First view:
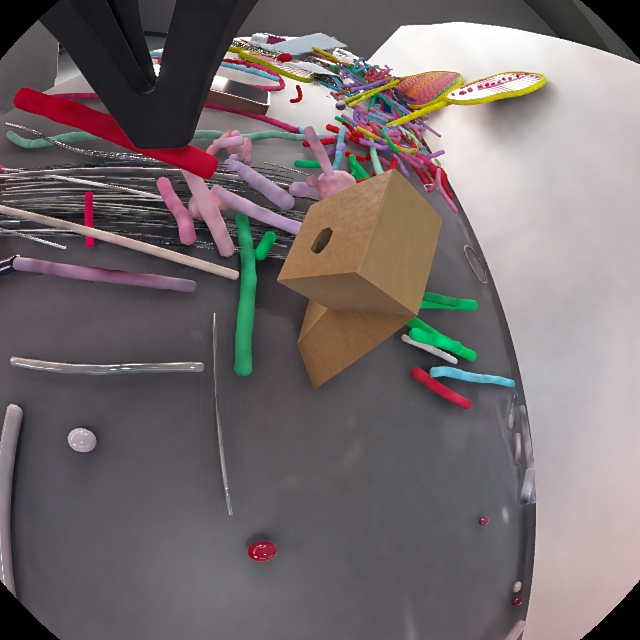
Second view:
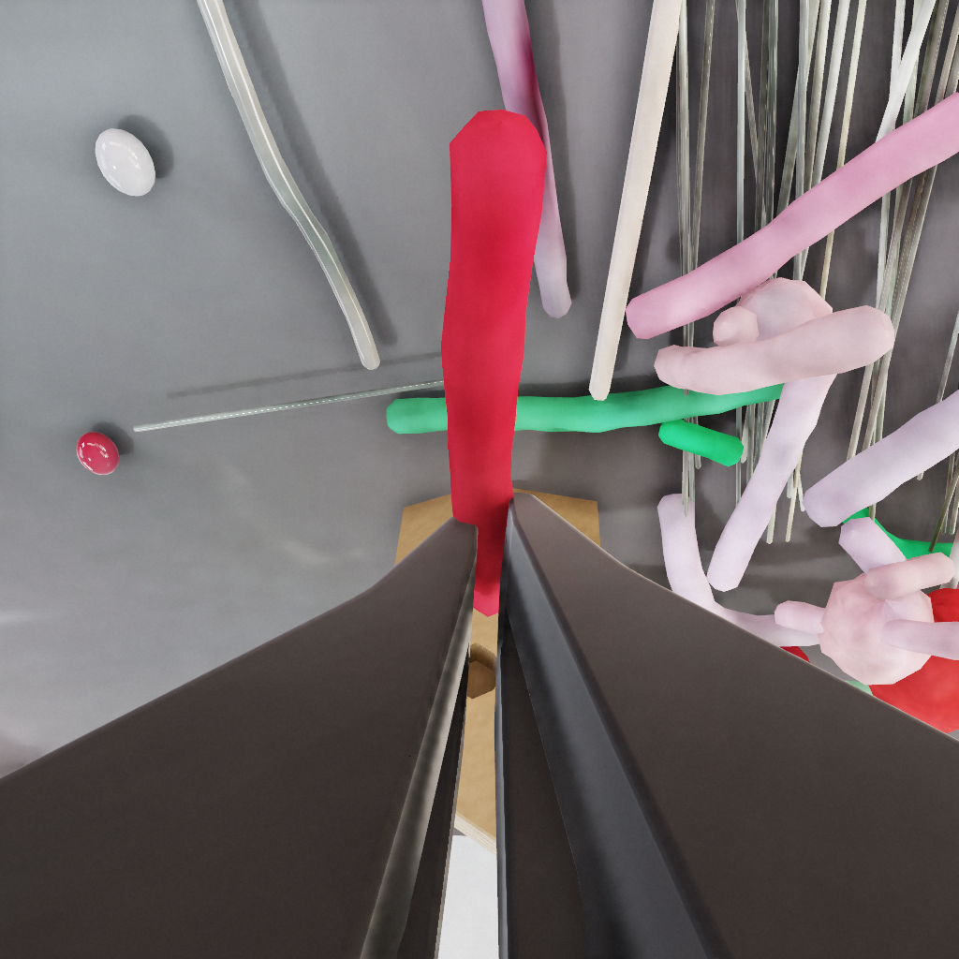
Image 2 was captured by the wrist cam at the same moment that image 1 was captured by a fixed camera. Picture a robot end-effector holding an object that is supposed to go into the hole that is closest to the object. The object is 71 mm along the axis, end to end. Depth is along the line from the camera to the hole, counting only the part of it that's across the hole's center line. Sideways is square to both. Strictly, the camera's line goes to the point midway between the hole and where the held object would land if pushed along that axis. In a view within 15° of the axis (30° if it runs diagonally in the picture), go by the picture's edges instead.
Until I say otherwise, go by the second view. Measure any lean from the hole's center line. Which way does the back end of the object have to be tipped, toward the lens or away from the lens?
Toward the lens

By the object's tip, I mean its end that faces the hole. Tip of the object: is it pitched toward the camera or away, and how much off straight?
Toward, 4°

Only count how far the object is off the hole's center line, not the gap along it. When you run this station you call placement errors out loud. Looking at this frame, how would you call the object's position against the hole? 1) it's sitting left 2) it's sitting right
2

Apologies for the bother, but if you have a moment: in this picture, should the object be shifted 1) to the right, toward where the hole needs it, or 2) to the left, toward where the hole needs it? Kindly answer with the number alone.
2
